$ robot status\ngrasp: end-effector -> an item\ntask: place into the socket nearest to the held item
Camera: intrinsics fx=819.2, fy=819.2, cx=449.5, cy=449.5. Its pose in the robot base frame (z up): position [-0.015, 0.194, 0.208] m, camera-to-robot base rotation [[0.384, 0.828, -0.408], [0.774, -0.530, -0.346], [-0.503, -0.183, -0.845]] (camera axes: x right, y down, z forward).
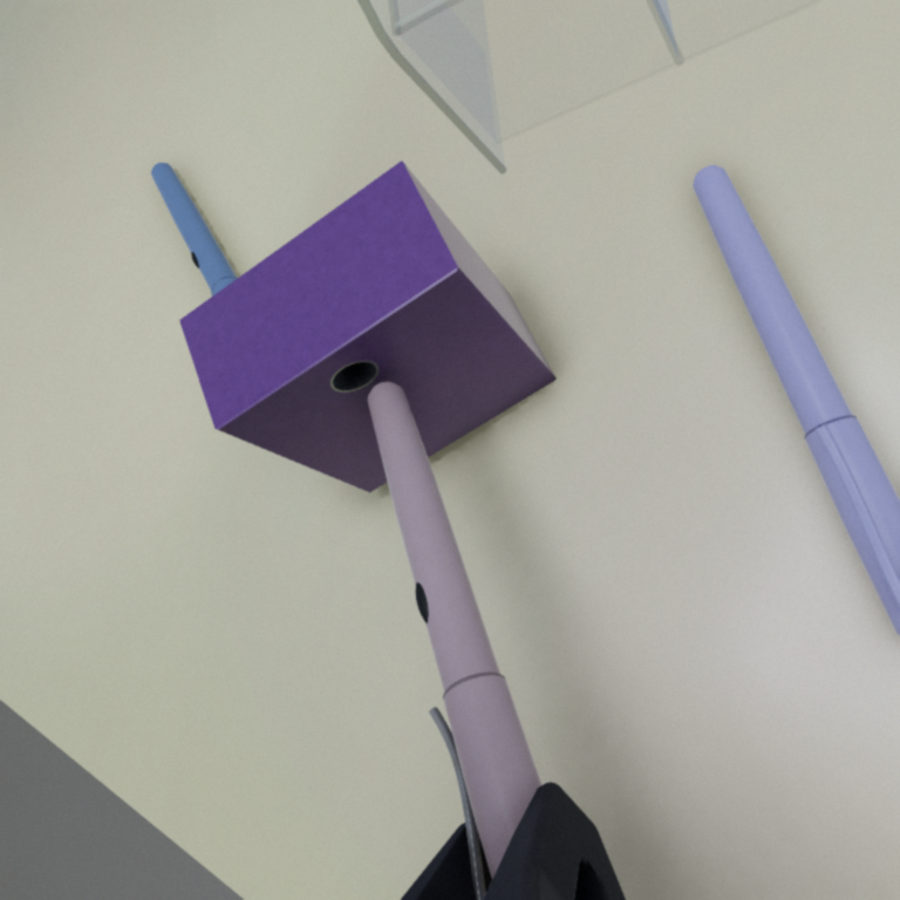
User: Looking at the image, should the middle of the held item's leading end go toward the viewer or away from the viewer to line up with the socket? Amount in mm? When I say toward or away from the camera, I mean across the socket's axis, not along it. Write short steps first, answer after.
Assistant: Leading end at (384, 391), socket at (354, 376)
Gap along the axis ≈ 3.1 mm
Pushed straight in, it lands at (380, 382)
Its miss has a component of 15.2 px away from the viewer
Scale that way ≈ 1.97 px/mm
Offset = 15.2 / 1.97 = 7.7 mm
So: 7.7 mm toward
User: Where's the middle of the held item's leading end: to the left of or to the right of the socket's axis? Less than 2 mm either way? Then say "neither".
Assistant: right
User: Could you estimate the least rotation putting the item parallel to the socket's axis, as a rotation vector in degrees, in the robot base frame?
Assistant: [0, 14, -1]
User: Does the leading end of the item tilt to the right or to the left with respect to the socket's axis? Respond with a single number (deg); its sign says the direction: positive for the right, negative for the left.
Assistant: 5
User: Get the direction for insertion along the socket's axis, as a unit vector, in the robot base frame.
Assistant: [-1.00, 0.00, 0.00]
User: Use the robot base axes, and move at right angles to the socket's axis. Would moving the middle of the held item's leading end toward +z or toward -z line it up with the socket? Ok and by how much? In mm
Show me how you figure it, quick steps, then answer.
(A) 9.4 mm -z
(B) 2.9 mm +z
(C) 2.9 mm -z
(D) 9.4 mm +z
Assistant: Move to the right ≈ -5.5 mm, along [0.00, 0.90, -0.44]
Move away from the viewer ≈ -7.7 mm, along [0.00, -0.44, -0.90]
z: -5.5 × -0.44 + -7.7 × -0.9 = 9.4 mm
So: D
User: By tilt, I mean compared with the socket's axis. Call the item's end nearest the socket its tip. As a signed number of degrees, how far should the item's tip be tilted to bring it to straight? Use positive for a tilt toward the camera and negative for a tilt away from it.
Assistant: +13°
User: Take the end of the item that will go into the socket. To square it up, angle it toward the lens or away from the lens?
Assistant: Toward the lens
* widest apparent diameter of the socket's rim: 46 px
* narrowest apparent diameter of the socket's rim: 24 px
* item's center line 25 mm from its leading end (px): (406, 463)
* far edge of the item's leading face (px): (388, 402)
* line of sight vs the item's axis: 48°
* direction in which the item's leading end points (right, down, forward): [-0.26, -0.75, 0.60]
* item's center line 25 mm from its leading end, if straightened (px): (419, 470)
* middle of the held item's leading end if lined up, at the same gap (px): (358, 386)
